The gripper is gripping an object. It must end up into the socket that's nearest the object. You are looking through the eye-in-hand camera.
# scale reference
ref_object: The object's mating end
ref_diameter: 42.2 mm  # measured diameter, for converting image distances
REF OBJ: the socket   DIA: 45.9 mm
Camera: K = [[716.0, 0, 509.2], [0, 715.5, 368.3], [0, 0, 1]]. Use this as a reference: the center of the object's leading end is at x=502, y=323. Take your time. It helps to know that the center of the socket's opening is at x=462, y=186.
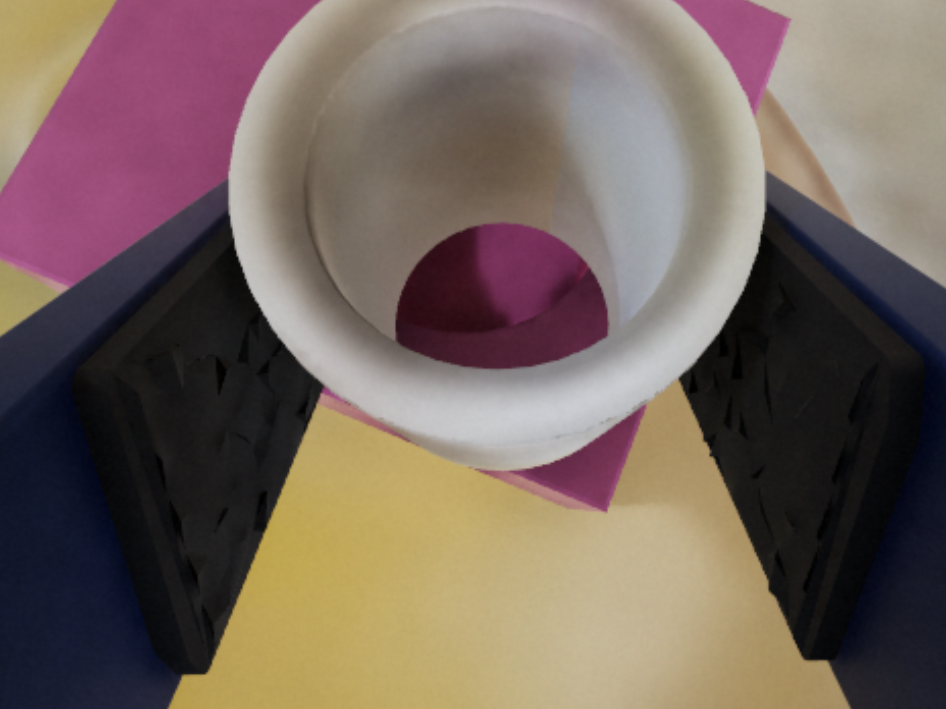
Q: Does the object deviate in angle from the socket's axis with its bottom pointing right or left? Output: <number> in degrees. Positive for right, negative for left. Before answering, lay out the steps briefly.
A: Bottom at x=502, y=323
30 mm back along its center line: x=500, y=250
If it were straight, that would be at x=522, y=253
The difference has a component of 22.5 px left
At about 9.75 px/mm, that's 22.5 / 9.75 = 2.3 mm
Its upper end leans asin(2.3 / 30) = 4° that way, so its bottom points right
Answer: 4
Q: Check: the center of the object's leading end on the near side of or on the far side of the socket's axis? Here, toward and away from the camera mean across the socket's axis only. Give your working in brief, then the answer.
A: Bottom at x=502, y=323, socket at x=462, y=186
Gap along the axis ≈ 3.4 mm
Pushed straight in, it lands at x=500, y=328
Its miss has a component of 135.8 px to the near side
Scale that way ≈ 6.33 px/mm
Offset = 135.8 / 6.33 = 21.5 mm
Answer: near side
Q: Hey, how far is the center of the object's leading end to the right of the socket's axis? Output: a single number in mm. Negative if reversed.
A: 8.3
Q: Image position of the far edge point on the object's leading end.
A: x=518, y=187
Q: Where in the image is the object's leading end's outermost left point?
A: x=356, y=307
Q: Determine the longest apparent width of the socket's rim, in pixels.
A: 301 px
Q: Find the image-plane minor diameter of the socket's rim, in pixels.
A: 279 px
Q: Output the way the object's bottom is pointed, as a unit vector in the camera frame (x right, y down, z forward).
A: [0.00, 0.19, 0.98]
